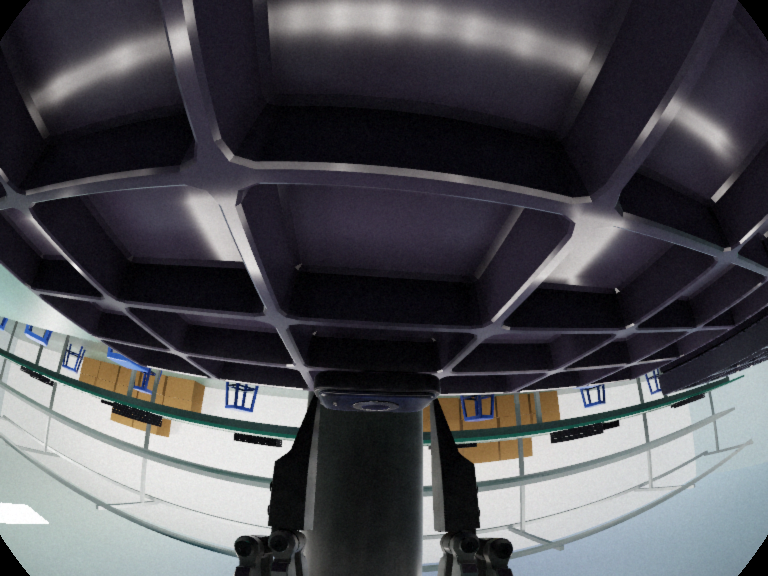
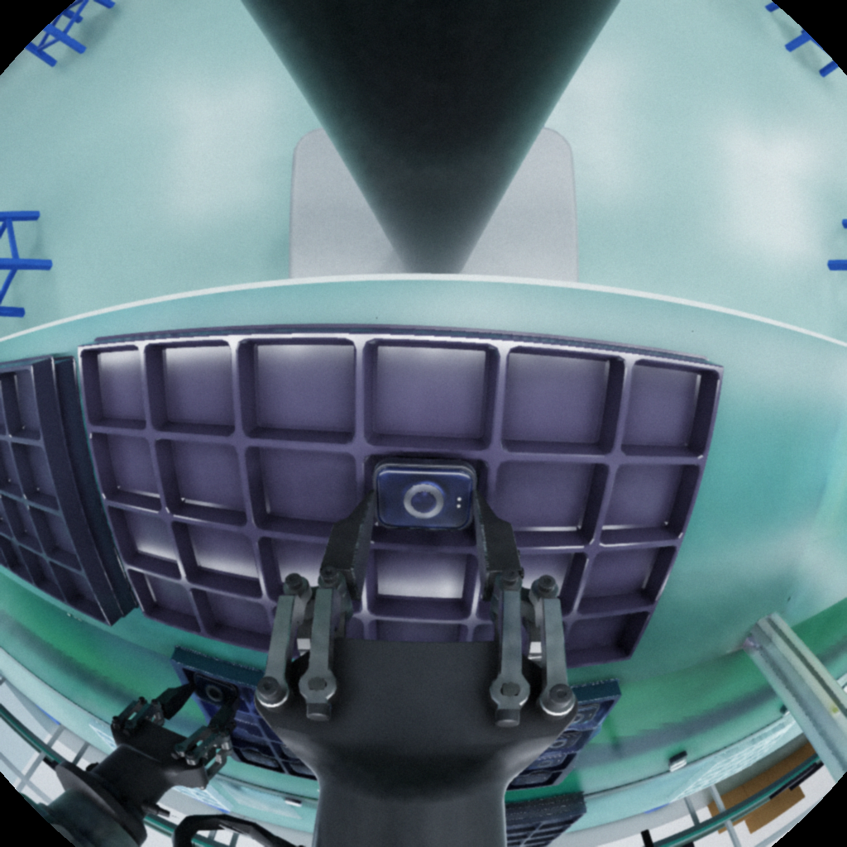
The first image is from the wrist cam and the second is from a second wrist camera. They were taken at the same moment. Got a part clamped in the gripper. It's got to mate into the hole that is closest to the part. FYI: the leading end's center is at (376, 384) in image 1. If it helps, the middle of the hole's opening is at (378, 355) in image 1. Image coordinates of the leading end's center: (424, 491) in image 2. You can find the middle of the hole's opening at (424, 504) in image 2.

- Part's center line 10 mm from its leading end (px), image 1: (375, 406)
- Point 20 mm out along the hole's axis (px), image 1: (377, 403)
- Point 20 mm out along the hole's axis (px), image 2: (423, 522)
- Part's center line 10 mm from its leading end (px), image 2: (423, 501)
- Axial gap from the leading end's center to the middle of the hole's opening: 9 mm
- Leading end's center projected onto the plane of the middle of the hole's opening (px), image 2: (424, 484)
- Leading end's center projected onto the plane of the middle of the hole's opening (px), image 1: (376, 363)
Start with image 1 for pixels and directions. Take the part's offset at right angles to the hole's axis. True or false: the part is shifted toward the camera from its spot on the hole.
False
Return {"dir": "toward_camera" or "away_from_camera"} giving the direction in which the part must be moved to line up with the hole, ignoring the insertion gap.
{"dir": "toward_camera"}
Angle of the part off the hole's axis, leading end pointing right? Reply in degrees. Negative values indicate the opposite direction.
0
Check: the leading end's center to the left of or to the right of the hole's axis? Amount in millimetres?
1 mm left
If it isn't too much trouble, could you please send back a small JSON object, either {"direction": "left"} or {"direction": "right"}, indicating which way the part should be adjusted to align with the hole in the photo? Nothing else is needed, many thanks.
{"direction": "right"}
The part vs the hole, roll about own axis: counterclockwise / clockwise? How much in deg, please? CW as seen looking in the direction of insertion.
1° counterclockwise
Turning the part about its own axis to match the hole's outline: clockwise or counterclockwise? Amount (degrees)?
1° clockwise
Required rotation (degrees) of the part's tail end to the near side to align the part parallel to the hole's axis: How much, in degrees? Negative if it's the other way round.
-3
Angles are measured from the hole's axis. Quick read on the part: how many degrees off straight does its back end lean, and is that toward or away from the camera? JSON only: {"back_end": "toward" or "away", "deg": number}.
{"back_end": "toward", "deg": 3}
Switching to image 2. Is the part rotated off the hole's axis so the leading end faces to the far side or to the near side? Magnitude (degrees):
4° to the near side
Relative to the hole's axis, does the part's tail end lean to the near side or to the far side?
Far side
